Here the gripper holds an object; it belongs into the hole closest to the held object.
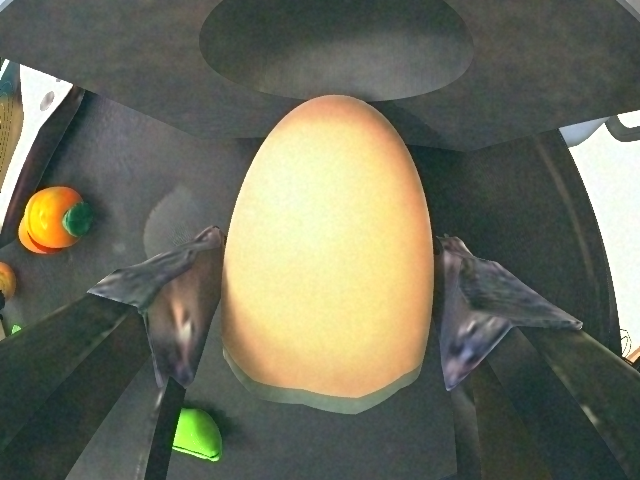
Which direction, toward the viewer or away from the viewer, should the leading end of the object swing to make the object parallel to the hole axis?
away

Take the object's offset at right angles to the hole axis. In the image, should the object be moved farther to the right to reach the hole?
No

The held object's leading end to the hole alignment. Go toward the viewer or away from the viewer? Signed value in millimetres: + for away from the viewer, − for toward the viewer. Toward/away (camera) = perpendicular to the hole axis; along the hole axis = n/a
-11.0

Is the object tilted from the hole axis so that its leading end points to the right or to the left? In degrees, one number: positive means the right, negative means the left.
+1

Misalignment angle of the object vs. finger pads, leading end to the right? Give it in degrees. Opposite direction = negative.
0
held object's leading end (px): [338, 98]
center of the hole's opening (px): [336, 59]
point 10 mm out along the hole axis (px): [334, 117]
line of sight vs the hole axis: 62°
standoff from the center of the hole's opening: 2.8 mm
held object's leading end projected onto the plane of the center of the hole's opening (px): [338, 85]
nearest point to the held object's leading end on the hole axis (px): [335, 74]
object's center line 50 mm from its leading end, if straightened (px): [328, 345]
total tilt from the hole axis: 2°
